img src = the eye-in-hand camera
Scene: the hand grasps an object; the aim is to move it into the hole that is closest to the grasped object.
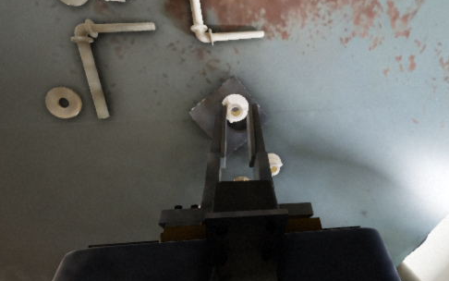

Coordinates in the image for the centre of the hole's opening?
(240, 118)
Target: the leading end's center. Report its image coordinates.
(235, 107)
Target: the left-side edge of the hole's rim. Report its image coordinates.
(224, 118)
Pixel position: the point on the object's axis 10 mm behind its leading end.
(235, 109)
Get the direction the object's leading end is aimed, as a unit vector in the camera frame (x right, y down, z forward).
[-0.14, -0.25, 0.96]
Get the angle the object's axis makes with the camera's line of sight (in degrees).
11 degrees
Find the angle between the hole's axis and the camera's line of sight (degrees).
8 degrees
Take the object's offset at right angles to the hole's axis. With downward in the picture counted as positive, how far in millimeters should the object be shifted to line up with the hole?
+10.2 mm
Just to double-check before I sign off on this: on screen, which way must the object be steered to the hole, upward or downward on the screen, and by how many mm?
Downward, 10.2 mm
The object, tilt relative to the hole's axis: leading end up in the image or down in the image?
Up
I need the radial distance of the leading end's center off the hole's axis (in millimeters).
11.1 mm
